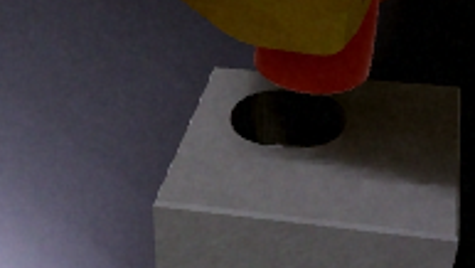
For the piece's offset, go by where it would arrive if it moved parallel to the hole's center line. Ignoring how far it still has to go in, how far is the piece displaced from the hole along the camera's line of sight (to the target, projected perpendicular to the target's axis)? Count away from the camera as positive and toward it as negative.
-3.6 mm
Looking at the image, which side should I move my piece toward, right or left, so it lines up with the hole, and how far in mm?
Left, 2.7 mm
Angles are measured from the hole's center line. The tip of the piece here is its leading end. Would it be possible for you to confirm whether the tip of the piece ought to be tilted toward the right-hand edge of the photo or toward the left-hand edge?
It ought to be tilted toward the right-hand edge.
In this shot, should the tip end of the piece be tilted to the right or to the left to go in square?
It should be tilted to the right.
